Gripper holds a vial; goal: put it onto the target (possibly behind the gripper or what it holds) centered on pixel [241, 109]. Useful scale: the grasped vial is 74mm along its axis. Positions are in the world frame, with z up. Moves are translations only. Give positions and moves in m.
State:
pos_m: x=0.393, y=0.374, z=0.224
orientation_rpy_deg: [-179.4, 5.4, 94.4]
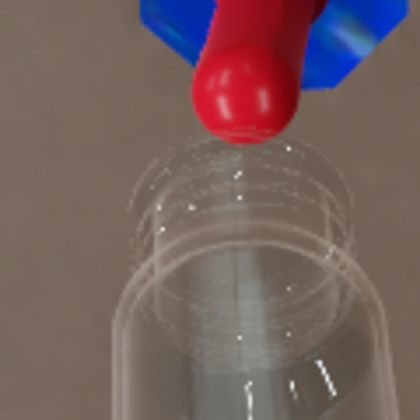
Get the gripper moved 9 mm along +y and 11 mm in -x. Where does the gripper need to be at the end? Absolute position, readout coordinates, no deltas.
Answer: x=0.382, y=0.383, z=0.224
